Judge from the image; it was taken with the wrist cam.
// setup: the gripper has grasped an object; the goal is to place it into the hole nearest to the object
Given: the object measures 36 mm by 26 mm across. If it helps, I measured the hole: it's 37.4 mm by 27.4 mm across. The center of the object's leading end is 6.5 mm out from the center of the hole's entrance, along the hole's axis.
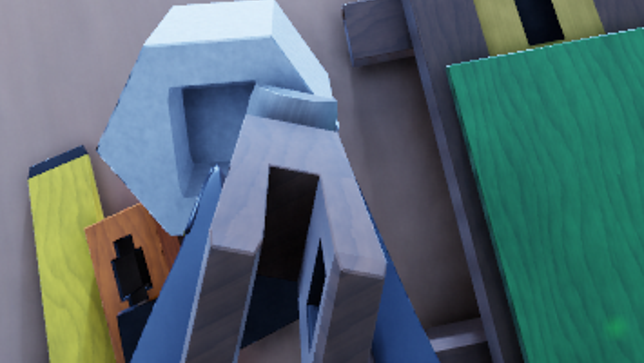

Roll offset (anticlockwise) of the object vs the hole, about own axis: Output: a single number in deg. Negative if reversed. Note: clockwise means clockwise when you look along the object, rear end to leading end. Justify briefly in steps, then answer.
Across its leading end, its midline runs from (240, 142) to (326, 159)
Matched to the hole, that would run from (239, 155) to (327, 146)
So it's rolled about 16° clockwise
So: -16

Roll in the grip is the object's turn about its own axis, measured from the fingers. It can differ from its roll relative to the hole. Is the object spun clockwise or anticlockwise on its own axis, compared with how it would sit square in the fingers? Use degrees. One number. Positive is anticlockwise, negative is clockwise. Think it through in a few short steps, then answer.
Across its leading end, its midline runs from (240, 142) to (326, 159)
Square in the fingers, that would run from (239, 152) to (327, 148)
So it's rolled about 13° clockwise
So: -13

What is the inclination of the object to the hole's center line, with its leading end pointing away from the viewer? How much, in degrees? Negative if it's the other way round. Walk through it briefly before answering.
Leading end at (283, 150)
50 mm back along its center line: (283, 231)
If it were straight, that would be at (284, 292)
The difference has a component of 54.3 px toward the viewer
At about 4.39 px/mm, that's 54.3 / 4.39 = 12.4 mm
Its rear end leans asin(12.4 / 50) = 14° that way, so its leading end points away from the viewer
So: 14

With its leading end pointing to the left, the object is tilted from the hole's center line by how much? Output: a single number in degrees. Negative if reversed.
-2

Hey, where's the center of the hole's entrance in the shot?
(218, 140)

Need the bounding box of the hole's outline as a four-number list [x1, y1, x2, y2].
[165, 79, 268, 198]

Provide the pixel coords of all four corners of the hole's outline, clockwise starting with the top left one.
(165, 87), (258, 79), (268, 189), (180, 198)

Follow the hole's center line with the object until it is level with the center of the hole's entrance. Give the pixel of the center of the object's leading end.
(283, 139)

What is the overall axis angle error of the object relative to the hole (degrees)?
14°
